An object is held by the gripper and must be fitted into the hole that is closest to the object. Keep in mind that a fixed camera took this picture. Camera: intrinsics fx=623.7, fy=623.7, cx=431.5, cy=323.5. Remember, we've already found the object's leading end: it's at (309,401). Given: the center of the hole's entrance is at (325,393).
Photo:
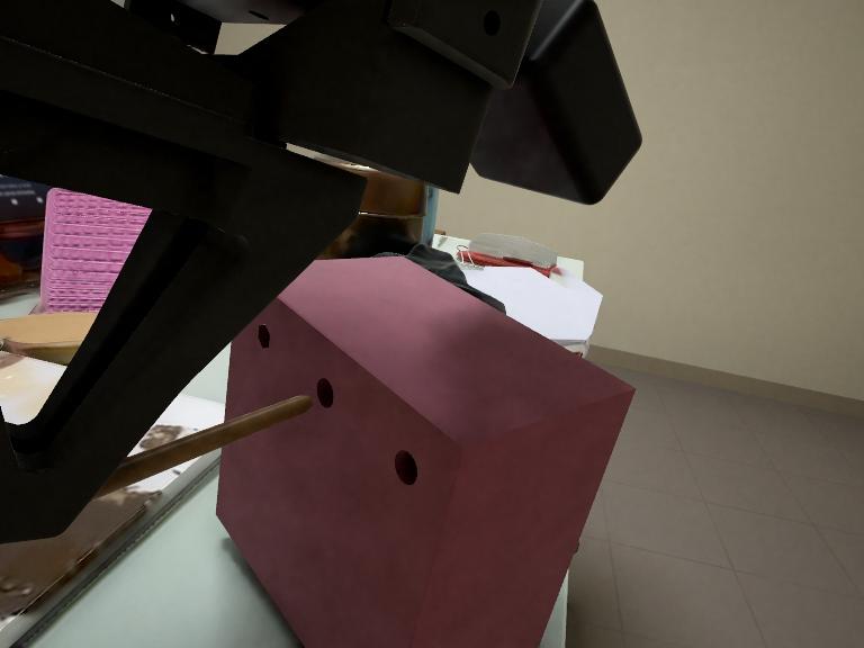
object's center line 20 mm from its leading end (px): (221,435)
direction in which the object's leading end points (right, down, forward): [0.76, -0.27, 0.59]
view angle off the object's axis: 67 degrees
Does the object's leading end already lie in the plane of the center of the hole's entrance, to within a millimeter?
no
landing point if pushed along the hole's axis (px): (329,396)
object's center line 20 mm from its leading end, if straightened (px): (221,420)
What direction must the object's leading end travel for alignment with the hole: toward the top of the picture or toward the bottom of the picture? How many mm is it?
1.0 mm up
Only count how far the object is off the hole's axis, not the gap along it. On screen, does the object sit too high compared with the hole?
No
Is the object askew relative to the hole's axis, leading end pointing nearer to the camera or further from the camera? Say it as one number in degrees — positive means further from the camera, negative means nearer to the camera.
-6
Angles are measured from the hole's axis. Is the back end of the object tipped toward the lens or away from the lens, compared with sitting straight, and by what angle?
Away from the lens, 6°
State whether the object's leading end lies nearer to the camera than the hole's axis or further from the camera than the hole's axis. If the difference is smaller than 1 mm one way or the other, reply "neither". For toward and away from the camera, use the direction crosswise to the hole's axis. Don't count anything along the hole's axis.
nearer
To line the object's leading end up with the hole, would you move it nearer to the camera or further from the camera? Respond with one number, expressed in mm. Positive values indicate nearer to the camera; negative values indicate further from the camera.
-1.4
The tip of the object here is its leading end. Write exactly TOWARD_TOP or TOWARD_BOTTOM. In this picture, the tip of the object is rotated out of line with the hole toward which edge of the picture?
TOWARD_TOP
